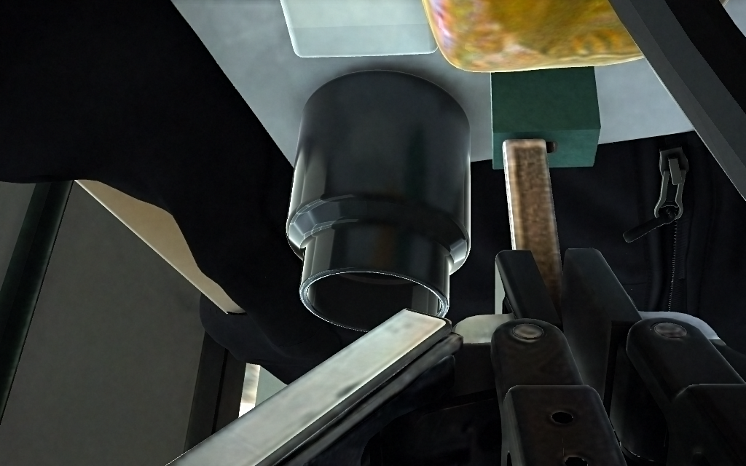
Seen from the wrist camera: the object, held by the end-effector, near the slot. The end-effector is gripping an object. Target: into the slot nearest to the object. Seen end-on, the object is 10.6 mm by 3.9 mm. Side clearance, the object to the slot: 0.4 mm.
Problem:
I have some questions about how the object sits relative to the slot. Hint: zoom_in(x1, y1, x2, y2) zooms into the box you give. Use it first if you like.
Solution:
zoom_in(410, 90, 620, 300)
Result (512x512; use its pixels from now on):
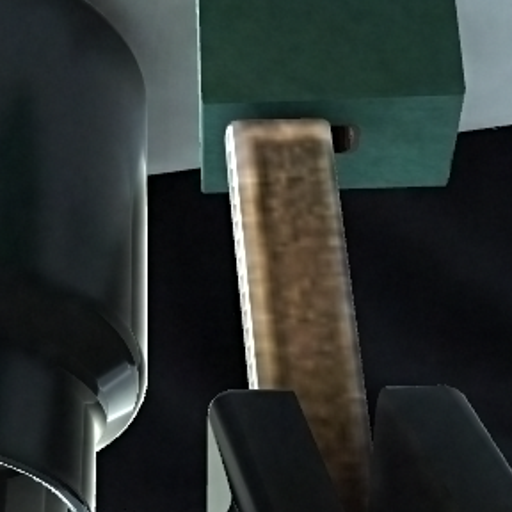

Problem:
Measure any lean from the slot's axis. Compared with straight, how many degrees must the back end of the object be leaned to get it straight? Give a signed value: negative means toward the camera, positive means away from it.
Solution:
-2°

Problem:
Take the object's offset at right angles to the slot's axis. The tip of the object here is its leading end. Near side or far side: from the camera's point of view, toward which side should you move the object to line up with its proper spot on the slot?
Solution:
Far side

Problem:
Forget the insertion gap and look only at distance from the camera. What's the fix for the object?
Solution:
Move it away from the camera.

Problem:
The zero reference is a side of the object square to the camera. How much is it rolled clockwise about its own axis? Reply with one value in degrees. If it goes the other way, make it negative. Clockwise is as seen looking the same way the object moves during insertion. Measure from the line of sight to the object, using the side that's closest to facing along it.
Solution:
10

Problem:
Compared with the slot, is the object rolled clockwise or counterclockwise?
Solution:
Clockwise

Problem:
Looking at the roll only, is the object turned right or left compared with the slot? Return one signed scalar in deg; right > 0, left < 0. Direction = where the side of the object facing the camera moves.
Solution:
4

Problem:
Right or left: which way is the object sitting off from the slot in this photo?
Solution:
left

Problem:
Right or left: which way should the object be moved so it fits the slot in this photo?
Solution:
right

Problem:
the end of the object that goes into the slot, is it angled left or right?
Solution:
left

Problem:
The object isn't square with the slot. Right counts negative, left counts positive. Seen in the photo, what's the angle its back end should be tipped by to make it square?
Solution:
3°
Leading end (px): (276, 126)
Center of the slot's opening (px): (296, 140)
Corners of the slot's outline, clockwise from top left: (241, 129), (354, 125), (351, 152), (240, 156)
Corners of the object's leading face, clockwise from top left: (226, 117), (330, 113), (325, 136), (222, 139)
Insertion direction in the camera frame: [0.06, -0.86, 0.50]
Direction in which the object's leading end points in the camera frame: [0.00, -0.87, 0.49]
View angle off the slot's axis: 54°
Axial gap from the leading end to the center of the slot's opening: 1.2 mm
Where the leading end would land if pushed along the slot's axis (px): (275, 117)
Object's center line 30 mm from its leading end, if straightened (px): (289, 379)
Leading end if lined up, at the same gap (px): (297, 150)
